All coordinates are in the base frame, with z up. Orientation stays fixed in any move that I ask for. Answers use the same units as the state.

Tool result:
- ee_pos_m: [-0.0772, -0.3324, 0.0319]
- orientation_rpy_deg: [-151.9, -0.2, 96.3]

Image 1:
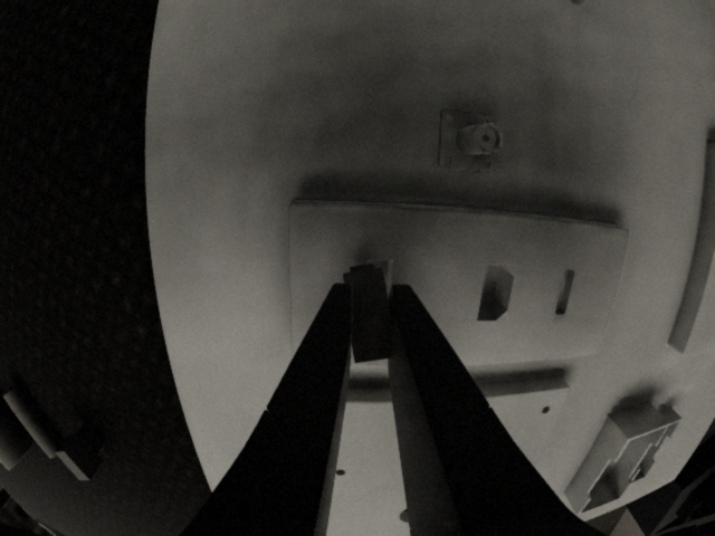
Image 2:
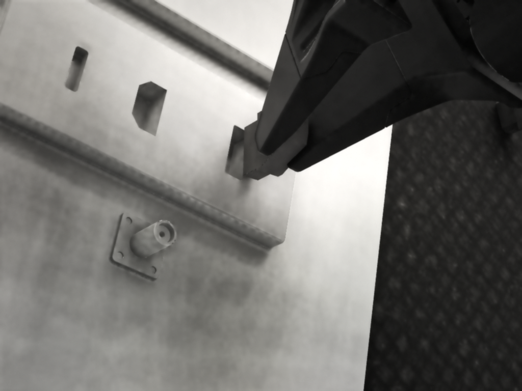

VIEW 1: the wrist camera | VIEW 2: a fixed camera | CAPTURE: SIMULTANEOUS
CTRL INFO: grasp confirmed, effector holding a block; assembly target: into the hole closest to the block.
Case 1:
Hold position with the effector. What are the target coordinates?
[-0.0772, -0.3324, 0.0319]
